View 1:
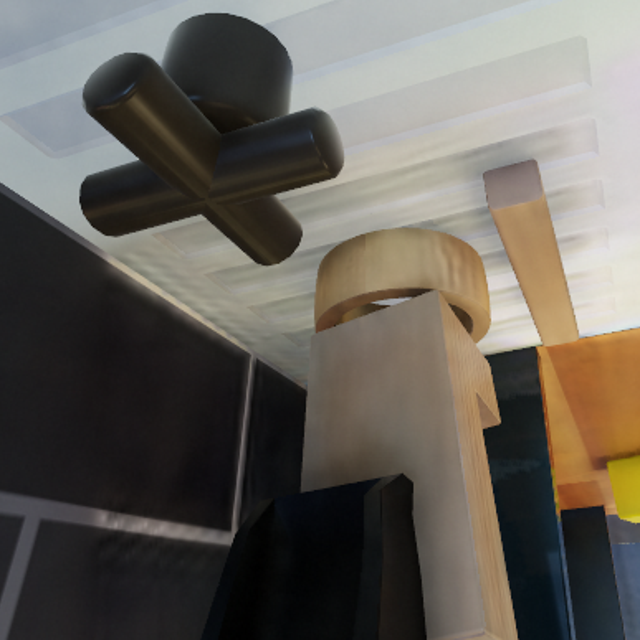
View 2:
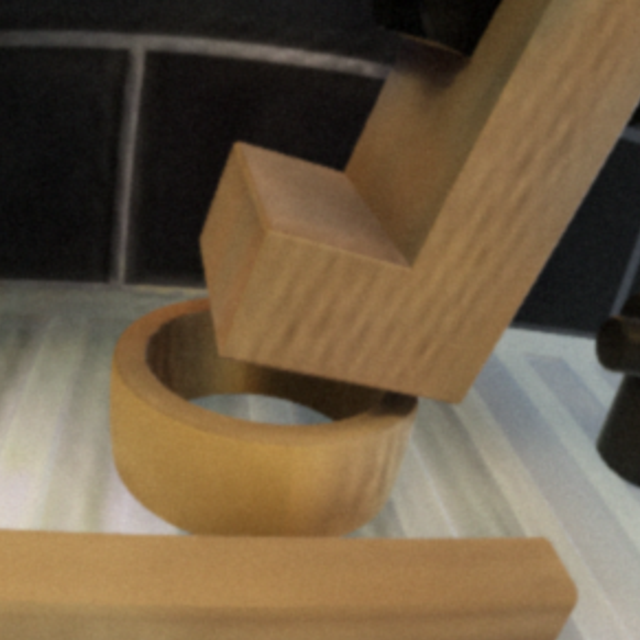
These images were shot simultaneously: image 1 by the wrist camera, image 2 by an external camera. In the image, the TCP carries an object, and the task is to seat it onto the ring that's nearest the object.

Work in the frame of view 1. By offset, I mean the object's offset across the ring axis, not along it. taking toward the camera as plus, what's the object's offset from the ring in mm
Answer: +6 mm
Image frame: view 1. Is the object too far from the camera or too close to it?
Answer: Too close to the camera, by 6 mm.
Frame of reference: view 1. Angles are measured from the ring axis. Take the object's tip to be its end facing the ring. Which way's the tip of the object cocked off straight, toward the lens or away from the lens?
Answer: Away
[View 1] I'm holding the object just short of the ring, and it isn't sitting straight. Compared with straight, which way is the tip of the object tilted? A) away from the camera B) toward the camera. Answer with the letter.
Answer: A
